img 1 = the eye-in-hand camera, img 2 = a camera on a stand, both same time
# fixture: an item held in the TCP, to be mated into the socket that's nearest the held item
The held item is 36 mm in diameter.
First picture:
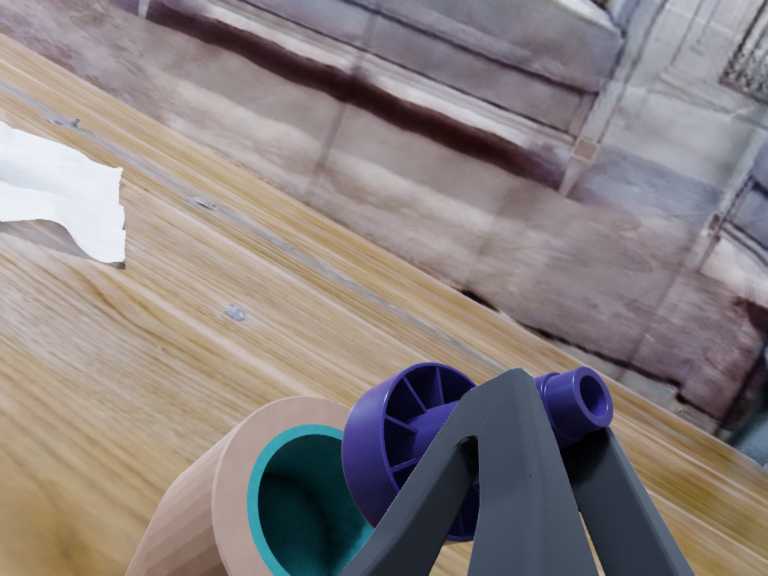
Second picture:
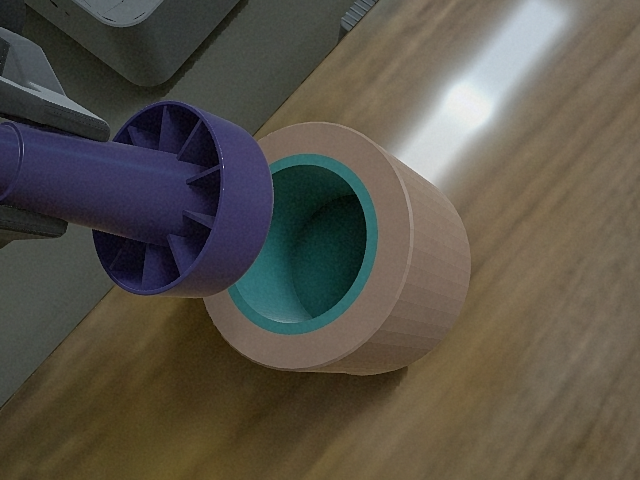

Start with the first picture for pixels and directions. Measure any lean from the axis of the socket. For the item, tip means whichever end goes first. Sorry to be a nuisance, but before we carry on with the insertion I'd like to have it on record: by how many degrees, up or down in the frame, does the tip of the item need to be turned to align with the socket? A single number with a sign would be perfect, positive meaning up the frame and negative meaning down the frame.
-6.6°

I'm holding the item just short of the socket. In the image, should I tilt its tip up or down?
Down

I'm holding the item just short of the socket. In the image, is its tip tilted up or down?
Up
